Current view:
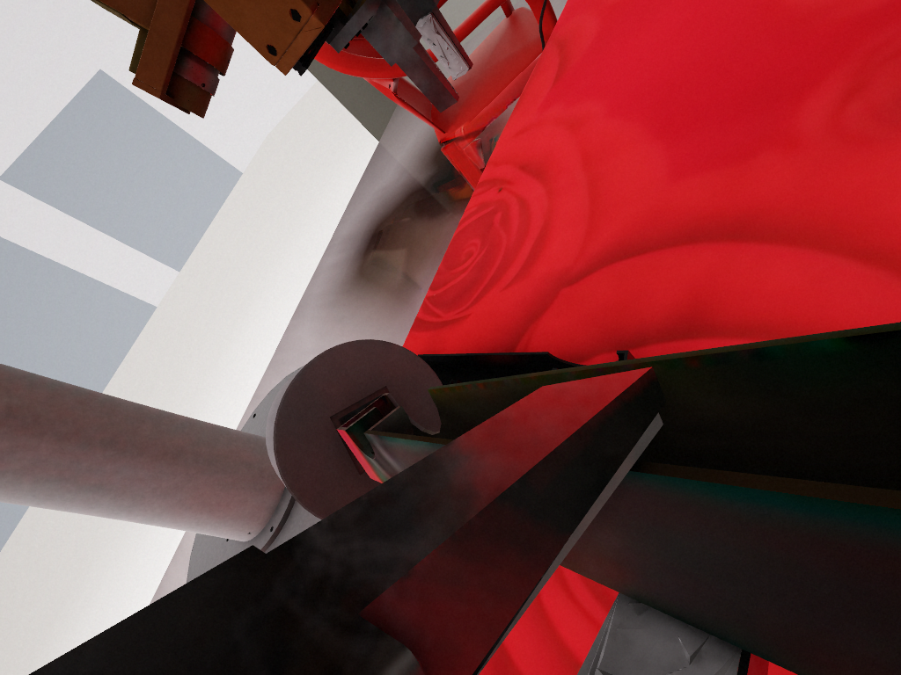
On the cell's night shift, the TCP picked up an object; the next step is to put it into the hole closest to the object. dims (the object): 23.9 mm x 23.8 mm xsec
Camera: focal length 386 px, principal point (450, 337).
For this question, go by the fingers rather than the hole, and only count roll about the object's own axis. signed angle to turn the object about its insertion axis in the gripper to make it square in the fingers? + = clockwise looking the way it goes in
+10.4°
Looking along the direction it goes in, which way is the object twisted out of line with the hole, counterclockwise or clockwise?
It's twisted 7.0° counterclockwise out of line.
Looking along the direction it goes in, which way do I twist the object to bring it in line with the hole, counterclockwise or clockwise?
Twist it 7.0° clockwise.
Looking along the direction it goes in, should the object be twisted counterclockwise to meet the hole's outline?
No.
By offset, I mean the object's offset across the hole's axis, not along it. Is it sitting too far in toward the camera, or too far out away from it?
Too far in toward the camera
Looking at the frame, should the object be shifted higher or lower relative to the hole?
Higher
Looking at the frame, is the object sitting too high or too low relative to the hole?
Too low
